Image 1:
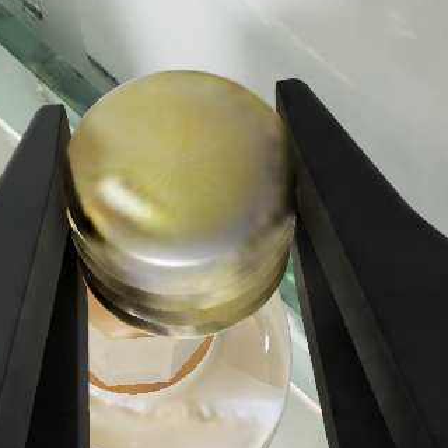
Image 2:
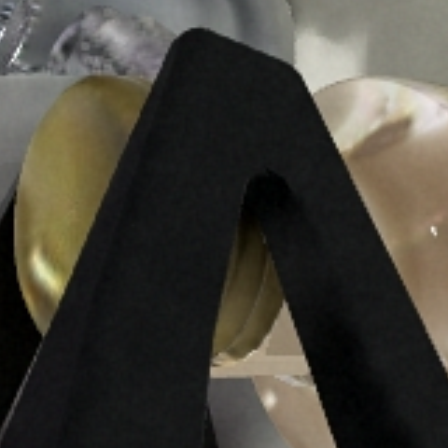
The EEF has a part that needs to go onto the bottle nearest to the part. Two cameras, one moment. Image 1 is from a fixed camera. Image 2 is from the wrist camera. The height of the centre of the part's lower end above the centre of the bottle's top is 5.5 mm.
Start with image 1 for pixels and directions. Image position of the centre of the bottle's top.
(132, 272)

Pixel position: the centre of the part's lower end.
(181, 234)

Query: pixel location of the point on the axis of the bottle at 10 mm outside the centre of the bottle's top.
(133, 239)

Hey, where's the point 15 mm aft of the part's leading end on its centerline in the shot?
(177, 175)

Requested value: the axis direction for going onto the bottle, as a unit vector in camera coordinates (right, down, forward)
[0.01, 0.53, 0.85]

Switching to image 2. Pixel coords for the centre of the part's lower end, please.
(214, 222)

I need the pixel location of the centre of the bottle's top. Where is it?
(218, 265)

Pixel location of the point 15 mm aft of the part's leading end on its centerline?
(97, 212)

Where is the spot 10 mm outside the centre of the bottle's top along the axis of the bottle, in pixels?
(149, 261)

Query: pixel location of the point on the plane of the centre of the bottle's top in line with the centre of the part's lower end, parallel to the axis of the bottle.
(251, 225)

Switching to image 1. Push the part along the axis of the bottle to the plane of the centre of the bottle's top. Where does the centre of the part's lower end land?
(179, 252)

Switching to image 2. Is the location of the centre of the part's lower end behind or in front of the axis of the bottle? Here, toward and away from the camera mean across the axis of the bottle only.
In front

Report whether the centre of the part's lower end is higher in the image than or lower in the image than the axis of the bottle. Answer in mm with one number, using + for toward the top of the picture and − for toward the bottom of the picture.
4.1

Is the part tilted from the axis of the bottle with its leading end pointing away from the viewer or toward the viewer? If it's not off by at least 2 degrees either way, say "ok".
Toward

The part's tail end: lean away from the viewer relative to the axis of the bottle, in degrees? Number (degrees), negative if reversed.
4.6

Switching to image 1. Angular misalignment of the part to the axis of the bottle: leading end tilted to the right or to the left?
Right

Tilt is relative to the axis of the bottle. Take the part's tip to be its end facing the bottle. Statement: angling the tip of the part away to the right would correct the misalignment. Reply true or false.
false
